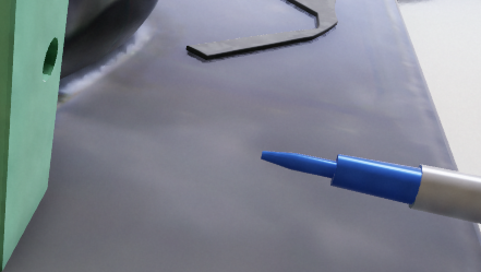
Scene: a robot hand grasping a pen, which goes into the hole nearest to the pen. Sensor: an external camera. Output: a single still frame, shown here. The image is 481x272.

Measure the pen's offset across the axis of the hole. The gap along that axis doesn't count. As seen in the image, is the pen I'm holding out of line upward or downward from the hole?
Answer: downward
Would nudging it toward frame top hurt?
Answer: No
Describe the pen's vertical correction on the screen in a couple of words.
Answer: Move it up
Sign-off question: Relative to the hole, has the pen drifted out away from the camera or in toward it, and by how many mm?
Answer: In toward the camera, 2 mm
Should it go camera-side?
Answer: No.
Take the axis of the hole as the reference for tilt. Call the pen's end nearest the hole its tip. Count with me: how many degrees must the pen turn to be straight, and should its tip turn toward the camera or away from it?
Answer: 8 degrees, toward the camera.
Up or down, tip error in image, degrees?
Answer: Down 4°
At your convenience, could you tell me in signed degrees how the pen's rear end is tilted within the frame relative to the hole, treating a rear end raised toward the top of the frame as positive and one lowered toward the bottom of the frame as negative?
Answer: +4°
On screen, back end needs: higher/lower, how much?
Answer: Lower, 4°
